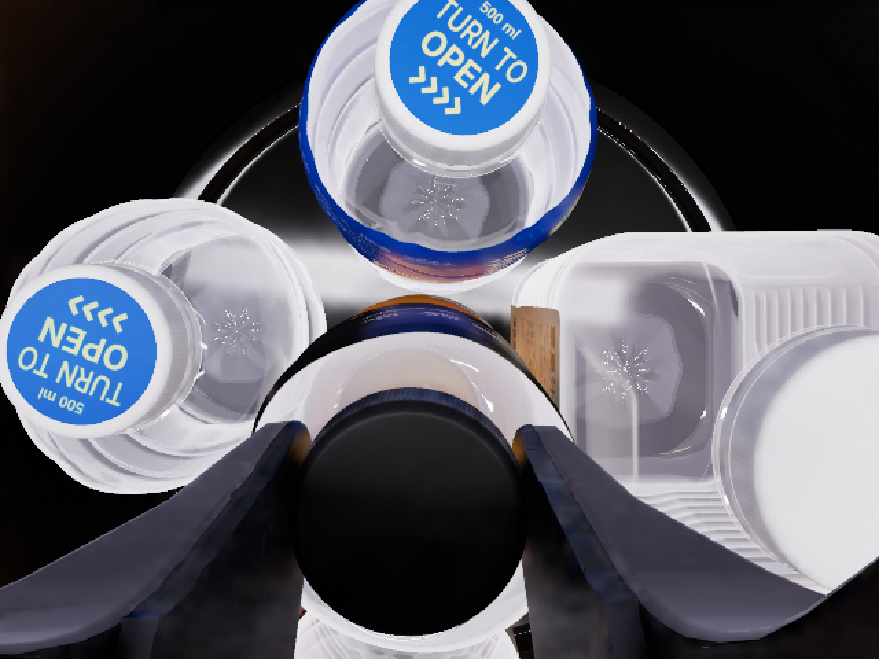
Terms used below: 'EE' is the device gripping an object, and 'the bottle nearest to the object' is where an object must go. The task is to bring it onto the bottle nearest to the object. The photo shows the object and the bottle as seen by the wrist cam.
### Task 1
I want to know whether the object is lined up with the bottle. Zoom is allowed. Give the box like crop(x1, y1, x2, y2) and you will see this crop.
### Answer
crop(240, 169, 730, 659)
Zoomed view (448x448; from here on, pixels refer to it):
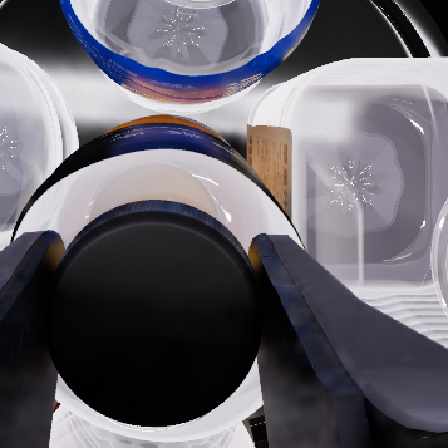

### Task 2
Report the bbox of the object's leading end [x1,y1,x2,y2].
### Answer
[51, 199, 259, 403]

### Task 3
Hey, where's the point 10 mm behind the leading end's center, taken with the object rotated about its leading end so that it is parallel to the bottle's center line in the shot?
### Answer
[153, 315]

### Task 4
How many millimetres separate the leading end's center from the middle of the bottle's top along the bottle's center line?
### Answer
Hard to tell when looking along the axis: about 0 to 12 mm. A look from the side would help.

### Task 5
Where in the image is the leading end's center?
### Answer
[155, 302]

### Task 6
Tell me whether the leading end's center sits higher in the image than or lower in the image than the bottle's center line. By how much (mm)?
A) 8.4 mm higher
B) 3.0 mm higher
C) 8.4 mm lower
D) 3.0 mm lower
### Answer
A

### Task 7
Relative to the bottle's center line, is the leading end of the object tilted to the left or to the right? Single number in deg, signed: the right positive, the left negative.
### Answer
0

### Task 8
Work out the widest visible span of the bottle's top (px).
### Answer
167 px

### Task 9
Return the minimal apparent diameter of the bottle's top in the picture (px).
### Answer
161 px

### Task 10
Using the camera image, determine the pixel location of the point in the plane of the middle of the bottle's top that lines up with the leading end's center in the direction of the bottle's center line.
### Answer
[156, 297]

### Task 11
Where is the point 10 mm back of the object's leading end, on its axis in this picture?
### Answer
[153, 319]

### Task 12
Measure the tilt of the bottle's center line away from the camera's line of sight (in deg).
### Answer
14°

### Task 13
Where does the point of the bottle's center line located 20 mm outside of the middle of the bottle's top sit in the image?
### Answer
[143, 390]

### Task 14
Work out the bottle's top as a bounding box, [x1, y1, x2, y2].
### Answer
[66, 270, 232, 436]

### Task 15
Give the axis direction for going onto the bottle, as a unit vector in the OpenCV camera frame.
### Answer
[0.00, -0.02, 1.00]

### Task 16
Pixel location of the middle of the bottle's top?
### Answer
[149, 353]

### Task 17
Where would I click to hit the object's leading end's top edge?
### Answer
[155, 198]
